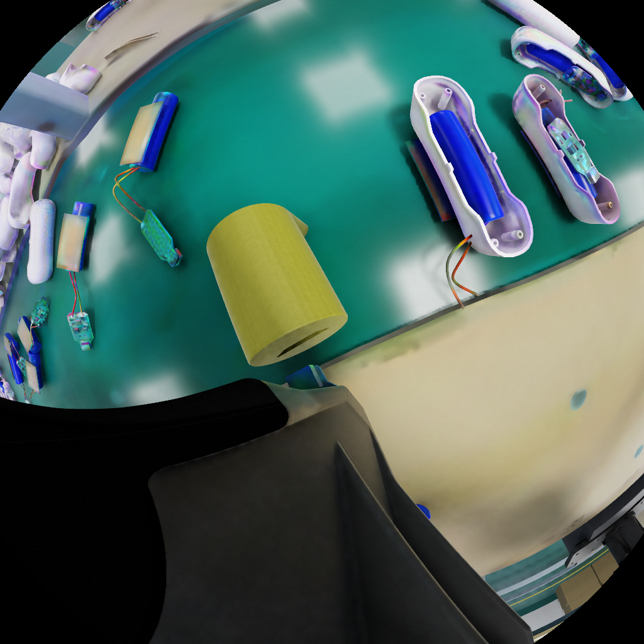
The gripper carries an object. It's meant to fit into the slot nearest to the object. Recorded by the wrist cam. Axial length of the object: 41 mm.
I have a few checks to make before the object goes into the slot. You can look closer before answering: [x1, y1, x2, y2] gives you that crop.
[210, 280, 350, 420]
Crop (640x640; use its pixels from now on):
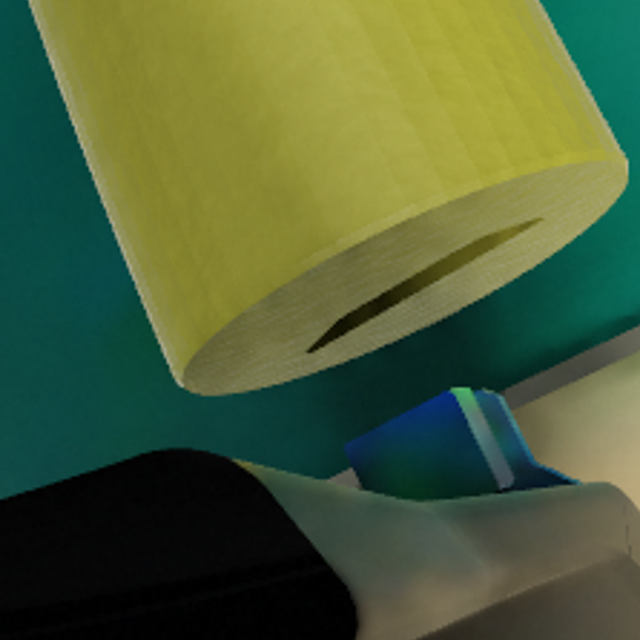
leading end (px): (407, 414)
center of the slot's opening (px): (409, 287)
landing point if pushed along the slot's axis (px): (350, 293)
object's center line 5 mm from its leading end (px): (440, 481)

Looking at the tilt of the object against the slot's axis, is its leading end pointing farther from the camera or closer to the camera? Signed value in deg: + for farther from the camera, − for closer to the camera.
-1
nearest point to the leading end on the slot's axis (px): (464, 399)
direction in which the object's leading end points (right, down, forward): [-0.44, -0.87, 0.22]

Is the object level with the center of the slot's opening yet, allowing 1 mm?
no
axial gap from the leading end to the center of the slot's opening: 9.3 mm

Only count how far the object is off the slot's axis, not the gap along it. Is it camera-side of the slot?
Yes.

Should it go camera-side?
No.
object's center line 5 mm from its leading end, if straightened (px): (440, 481)
